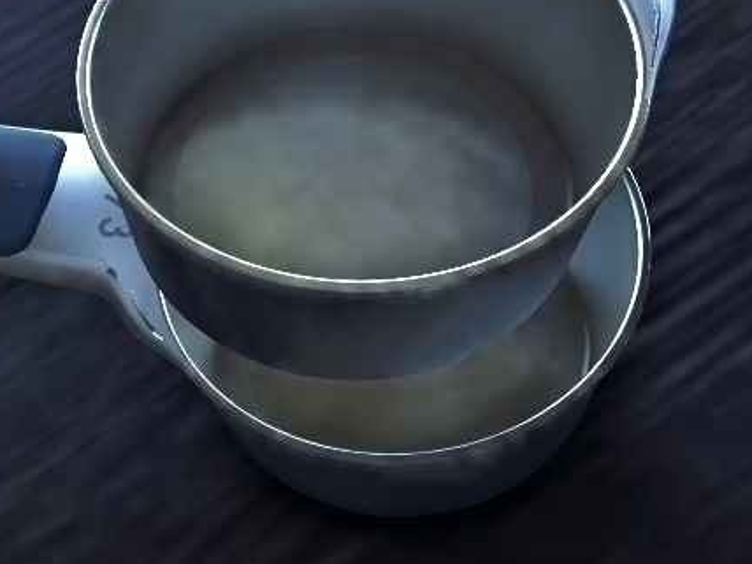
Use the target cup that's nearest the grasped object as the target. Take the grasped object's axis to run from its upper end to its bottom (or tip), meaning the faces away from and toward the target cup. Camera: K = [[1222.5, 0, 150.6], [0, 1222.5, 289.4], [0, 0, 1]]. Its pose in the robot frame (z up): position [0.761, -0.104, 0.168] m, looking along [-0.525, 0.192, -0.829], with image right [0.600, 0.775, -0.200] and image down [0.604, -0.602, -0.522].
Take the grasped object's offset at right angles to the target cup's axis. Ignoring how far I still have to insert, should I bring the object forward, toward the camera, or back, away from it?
I should bring it back.

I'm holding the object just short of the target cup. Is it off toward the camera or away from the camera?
It's off toward the camera.

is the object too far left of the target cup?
yes

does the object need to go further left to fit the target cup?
no

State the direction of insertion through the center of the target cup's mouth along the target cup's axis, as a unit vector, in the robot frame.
[0.00, 0.00, -1.00]

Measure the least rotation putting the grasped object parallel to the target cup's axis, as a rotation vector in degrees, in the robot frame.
[4, -3, 0]

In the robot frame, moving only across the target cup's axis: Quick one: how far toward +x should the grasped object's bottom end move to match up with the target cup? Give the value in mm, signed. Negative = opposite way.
0.9

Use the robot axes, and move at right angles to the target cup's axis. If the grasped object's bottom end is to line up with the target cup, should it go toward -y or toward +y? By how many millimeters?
+y, 5.1 mm

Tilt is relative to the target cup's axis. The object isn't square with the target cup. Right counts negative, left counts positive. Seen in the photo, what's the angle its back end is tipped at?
-5.2°

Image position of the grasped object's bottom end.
[349, 190]

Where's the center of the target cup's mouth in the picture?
[389, 236]

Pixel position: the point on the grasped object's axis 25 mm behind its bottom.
[355, 50]

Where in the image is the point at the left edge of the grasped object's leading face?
[130, 201]

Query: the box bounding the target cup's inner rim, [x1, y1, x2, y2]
[160, 59, 639, 449]

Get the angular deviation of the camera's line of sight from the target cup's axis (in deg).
34.0 deg

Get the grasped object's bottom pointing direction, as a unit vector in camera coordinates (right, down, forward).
[0.11, 0.53, 0.84]

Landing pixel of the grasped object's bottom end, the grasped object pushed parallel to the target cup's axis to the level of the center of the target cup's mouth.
[356, 254]

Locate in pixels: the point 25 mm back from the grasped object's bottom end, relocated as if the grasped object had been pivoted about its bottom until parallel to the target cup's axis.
[334, 52]

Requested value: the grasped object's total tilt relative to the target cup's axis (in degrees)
5.2 deg
